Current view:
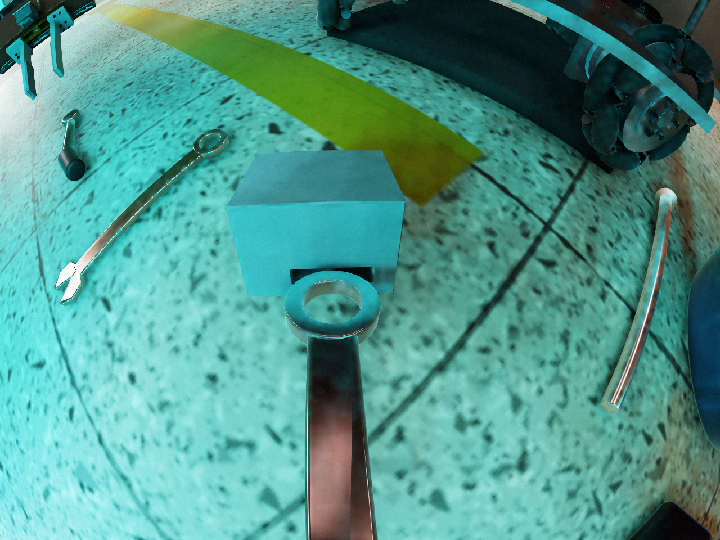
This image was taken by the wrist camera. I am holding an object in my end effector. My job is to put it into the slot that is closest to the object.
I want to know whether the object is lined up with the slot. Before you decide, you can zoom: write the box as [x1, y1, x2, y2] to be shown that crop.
[120, 160, 500, 540]
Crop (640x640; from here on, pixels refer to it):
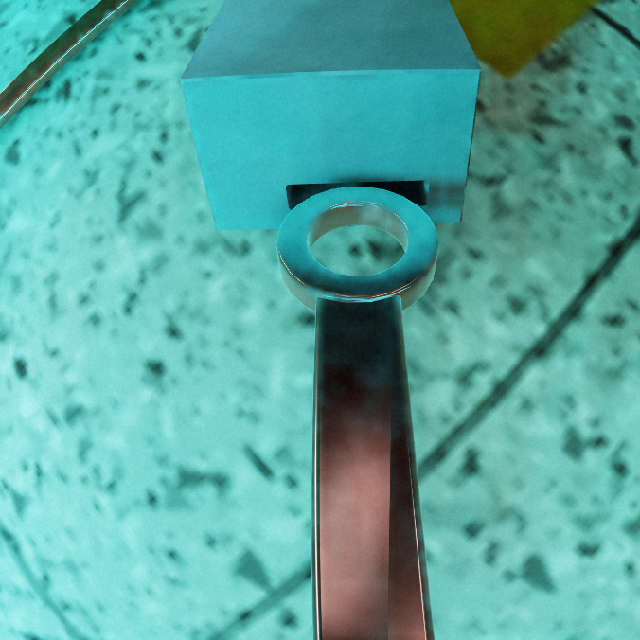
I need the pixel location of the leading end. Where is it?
[357, 197]
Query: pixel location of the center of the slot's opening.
[357, 195]
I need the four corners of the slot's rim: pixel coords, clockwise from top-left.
[285, 184], [429, 180], [427, 205], [288, 210]
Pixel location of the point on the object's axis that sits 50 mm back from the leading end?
[361, 401]
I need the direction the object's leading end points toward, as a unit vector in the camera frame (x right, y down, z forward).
[-0.08, -0.63, 0.77]
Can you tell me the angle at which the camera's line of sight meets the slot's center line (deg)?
41°
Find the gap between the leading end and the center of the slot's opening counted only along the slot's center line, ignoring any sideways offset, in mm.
2.9 mm
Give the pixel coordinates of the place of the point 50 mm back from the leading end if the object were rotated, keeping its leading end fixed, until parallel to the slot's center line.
[366, 402]
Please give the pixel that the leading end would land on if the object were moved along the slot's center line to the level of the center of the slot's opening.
[356, 188]
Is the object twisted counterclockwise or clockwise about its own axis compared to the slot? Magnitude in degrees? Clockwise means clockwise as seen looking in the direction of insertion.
clockwise, 2°
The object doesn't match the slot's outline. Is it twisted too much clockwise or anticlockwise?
clockwise
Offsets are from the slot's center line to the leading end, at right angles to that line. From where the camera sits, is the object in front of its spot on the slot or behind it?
in front
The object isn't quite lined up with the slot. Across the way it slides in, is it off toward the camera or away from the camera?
toward
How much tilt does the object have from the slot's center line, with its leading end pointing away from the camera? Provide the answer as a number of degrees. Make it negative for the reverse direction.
0
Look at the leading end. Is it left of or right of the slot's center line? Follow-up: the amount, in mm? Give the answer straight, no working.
left, 0.2 mm
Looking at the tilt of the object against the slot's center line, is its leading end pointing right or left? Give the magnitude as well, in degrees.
right, 1°
